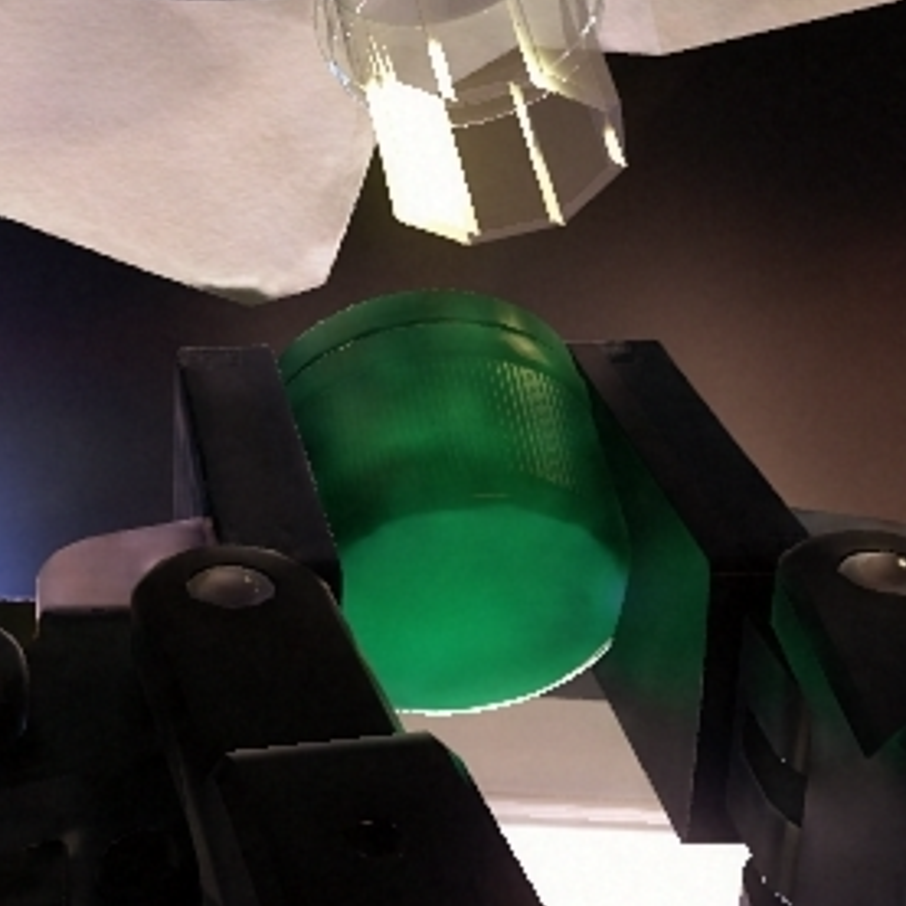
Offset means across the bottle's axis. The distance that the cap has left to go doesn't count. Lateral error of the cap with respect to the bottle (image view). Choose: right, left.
Left
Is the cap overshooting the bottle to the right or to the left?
left
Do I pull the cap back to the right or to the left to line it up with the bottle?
right
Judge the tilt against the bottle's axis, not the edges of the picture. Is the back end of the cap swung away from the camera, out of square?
No
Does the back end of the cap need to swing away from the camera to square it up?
Yes
